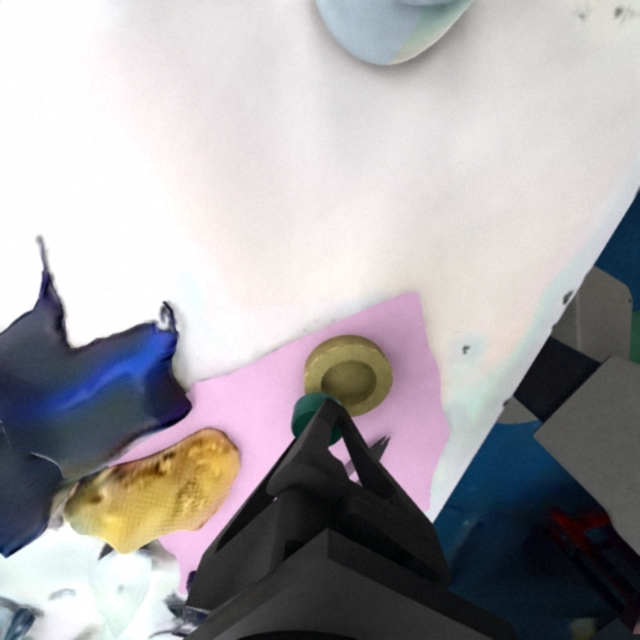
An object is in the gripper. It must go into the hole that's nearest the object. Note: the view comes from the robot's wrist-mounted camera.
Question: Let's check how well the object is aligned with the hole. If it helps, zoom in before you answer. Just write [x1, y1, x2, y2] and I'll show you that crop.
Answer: [220, 260, 440, 480]
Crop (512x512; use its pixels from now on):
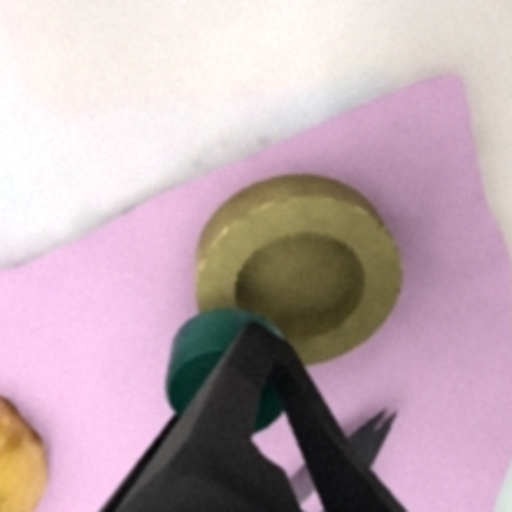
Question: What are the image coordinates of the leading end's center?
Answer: x=229, y=355
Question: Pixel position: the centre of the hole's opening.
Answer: x=300, y=288
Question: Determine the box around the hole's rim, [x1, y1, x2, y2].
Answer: [234, 232, 365, 340]
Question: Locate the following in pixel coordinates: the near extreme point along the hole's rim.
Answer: x=291, y=233
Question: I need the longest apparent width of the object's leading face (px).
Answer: 118
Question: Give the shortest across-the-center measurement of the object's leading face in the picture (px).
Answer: 91
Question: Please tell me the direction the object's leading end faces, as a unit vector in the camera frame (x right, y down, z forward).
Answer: [0.03, -0.41, 0.91]
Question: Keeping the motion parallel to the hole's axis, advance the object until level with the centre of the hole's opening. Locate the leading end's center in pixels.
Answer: x=228, y=343
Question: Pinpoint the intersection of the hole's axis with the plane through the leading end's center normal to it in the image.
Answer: x=303, y=299
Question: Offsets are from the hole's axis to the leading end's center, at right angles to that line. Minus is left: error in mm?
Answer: -23.5 mm
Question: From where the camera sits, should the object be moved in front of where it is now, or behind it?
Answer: in front
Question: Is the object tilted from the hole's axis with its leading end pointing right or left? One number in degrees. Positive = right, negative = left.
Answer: 6.2
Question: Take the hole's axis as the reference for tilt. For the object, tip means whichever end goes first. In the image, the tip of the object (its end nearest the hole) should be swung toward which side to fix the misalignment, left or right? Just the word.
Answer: left
